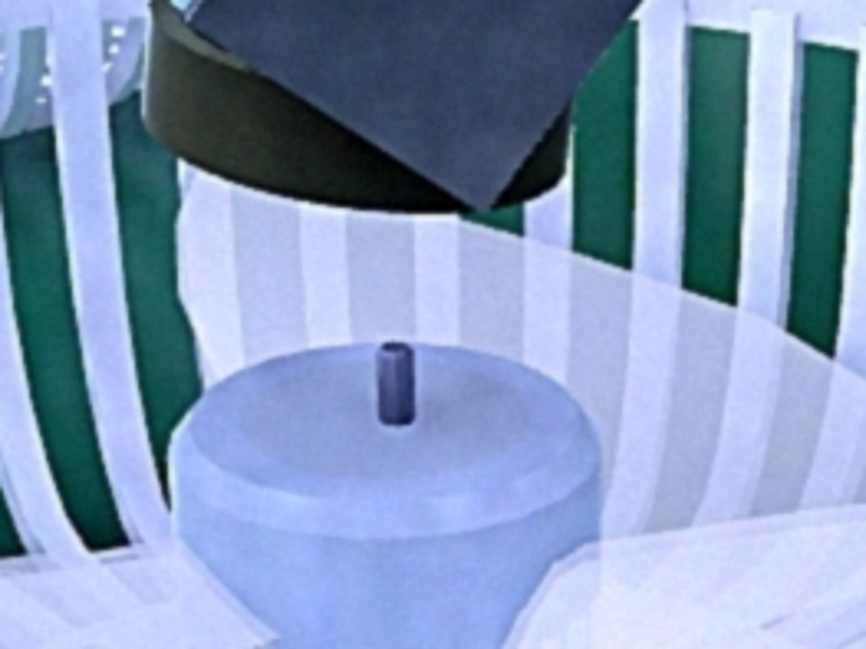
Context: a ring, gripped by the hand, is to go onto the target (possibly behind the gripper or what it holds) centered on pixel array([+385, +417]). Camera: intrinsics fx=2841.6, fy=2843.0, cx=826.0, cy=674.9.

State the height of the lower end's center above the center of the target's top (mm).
19.9 mm

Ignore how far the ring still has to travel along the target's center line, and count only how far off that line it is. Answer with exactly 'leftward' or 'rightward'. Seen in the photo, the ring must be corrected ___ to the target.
rightward

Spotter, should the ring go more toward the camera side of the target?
Yes

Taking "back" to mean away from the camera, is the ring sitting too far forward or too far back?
too far back

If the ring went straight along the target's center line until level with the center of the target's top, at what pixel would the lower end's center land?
[367, 406]

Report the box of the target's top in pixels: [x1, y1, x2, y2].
[178, 338, 591, 507]

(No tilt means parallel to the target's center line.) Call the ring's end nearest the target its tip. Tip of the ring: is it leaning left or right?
Left.

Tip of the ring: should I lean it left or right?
Right.

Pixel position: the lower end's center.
[357, 136]
